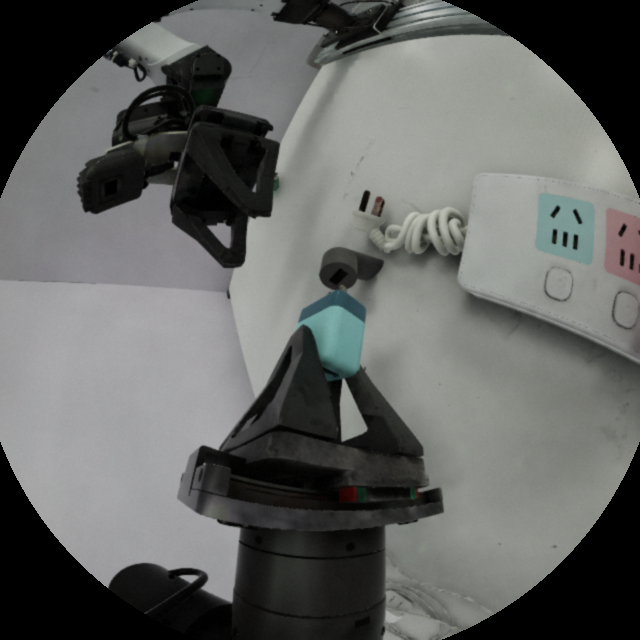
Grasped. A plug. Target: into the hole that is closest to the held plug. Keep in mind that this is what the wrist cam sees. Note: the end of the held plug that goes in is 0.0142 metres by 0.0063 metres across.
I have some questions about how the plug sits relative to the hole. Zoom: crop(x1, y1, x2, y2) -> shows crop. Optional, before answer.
crop(270, 210, 430, 370)
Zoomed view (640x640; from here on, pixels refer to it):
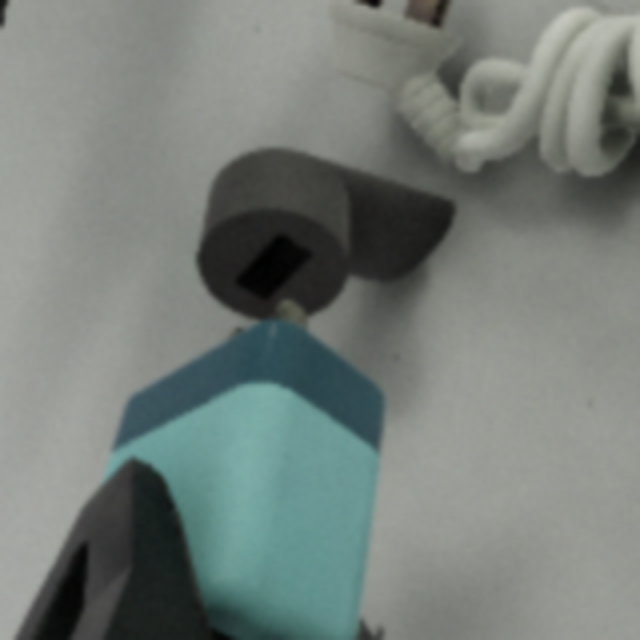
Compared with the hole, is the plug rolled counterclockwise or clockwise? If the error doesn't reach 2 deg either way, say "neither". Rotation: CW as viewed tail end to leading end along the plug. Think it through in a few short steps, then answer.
Across its leading end, its midline runs from [257, 311] to [279, 328]
Matched to the hole, that would run from [255, 312] to [281, 327]
So it's rolled about 9° clockwise
Answer: clockwise
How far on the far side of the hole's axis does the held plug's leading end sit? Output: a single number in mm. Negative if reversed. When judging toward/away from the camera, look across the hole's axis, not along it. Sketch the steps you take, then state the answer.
Leading end at [268, 320], hole at [272, 268]
Gap along the axis ≈ 25.0 mm
Pushed straight in, it lands at [277, 230]
Its miss has a component of 38.5 px to the near side
Scale that way ≈ 3.94 px/mm
Offset = 38.5 / 3.94 = 9.8 mm
Answer: -9.8
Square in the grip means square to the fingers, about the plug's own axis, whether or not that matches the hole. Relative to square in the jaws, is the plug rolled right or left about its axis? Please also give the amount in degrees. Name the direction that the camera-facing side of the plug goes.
6 deg right
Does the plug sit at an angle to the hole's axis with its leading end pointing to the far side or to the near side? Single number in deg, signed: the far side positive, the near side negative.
-6
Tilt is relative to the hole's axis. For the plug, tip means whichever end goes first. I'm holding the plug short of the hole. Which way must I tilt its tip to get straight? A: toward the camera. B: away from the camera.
B
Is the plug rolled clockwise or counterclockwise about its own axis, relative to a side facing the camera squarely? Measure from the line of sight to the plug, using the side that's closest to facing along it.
clockwise
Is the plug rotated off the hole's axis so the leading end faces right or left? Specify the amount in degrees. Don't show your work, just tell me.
5 deg right
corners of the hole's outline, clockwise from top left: [279, 233], [313, 253], [266, 301], [233, 282]
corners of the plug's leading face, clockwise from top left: [230, 327], [285, 295], [308, 312], [252, 343]
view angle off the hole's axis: 41 deg
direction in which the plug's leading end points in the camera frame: [0.20, -0.83, 0.52]
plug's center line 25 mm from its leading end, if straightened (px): [257, 432]
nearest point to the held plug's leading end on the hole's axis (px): [263, 359]
